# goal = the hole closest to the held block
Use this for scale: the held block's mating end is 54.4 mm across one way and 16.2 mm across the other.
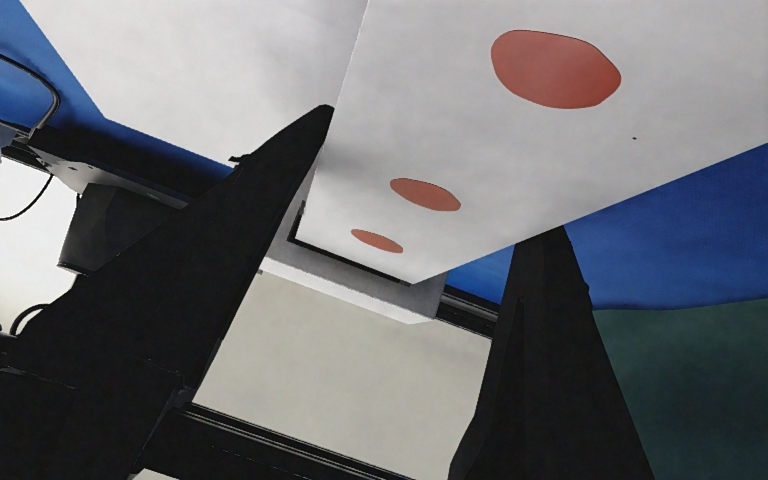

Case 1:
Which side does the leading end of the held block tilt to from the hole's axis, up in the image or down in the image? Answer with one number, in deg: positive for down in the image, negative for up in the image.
0
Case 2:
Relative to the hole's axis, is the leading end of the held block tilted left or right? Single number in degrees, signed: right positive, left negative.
0
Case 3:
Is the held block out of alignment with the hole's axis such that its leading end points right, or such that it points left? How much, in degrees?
0°
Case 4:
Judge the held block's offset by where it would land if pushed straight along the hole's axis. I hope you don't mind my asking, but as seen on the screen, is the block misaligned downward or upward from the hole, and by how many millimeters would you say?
Downward, 1.1 mm
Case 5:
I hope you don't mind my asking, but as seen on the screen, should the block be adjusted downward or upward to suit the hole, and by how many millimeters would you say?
Upward, 1.1 mm
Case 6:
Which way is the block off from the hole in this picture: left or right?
right
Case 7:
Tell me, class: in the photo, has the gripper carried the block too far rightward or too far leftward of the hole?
It has carried it too far rightward.
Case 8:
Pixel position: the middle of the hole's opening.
(356, 244)
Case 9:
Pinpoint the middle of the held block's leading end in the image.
(361, 244)
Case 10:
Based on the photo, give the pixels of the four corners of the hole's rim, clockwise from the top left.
(302, 199), (423, 247), (409, 287), (286, 240)
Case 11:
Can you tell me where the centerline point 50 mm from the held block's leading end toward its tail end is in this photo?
(386, 219)
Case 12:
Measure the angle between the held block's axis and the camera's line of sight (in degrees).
14°
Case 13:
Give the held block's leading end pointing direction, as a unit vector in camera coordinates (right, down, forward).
[-0.21, 0.18, 0.96]
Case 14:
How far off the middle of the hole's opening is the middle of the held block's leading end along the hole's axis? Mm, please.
Unclear when looking along the axis: about 0 to 13 mm. A side view would help.
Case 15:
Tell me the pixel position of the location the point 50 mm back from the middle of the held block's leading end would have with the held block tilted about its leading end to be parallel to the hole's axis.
(385, 218)
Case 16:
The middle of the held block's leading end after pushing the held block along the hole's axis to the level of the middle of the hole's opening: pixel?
(359, 246)
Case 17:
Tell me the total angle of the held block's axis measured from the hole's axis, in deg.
0°
